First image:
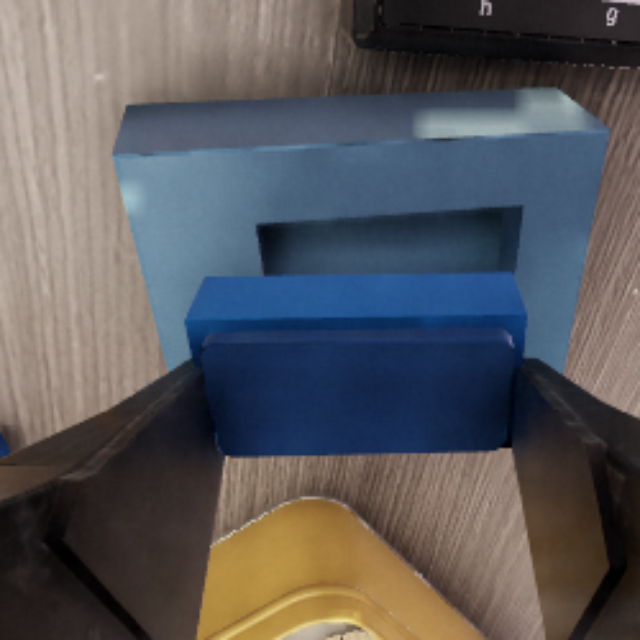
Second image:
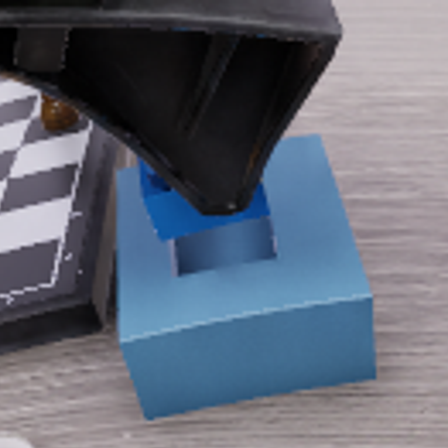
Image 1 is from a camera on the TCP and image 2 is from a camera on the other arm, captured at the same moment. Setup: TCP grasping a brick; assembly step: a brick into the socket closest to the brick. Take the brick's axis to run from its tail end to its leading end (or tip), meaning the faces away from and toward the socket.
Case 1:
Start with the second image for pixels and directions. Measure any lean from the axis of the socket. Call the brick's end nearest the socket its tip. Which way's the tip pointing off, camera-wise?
Away from the camera.
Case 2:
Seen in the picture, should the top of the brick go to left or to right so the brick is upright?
right
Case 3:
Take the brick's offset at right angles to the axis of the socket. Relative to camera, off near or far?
Near
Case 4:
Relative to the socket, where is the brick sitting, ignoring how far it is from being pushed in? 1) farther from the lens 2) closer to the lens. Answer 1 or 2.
2
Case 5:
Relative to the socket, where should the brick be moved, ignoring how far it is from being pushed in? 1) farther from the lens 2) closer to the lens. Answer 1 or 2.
1
